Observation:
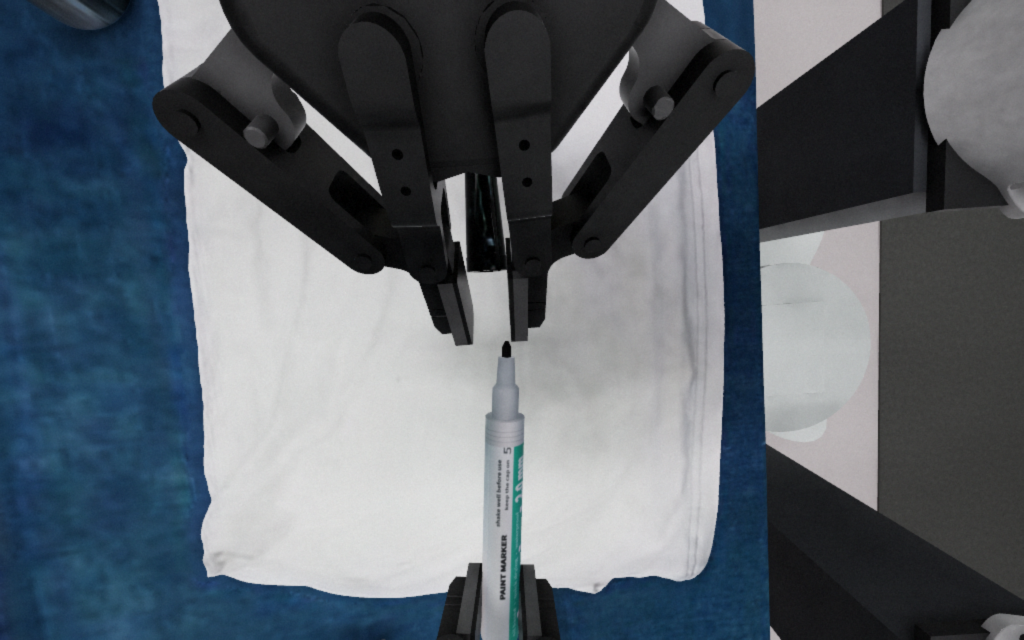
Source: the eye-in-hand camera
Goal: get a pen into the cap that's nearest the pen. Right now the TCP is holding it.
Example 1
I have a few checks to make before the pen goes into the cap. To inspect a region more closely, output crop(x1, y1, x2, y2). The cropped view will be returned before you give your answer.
crop(390, 240, 580, 430)
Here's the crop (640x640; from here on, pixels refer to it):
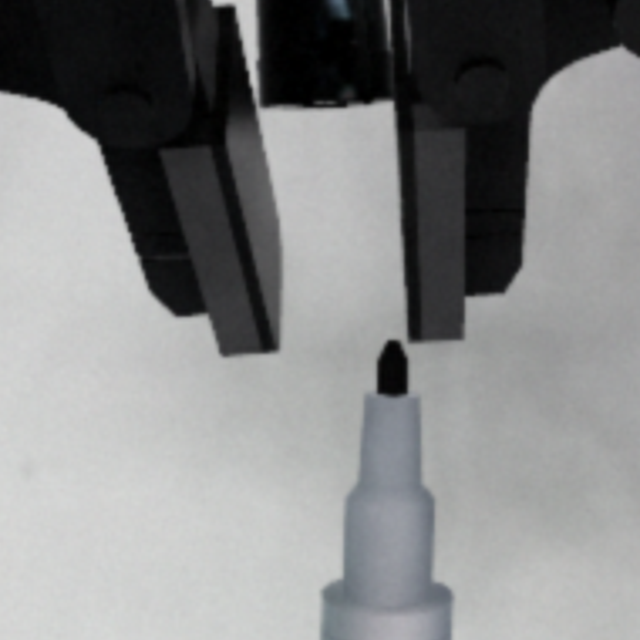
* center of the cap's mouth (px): (327, 105)
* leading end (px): (393, 340)
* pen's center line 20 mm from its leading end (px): (389, 501)
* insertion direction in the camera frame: [-0.07, -0.99, -0.08]
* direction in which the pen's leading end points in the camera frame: [0.02, -1.00, -0.06]
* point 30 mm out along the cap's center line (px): (345, 351)
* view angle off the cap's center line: 87°
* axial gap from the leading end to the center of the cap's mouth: 29.0 mm
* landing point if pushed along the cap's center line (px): (377, 102)
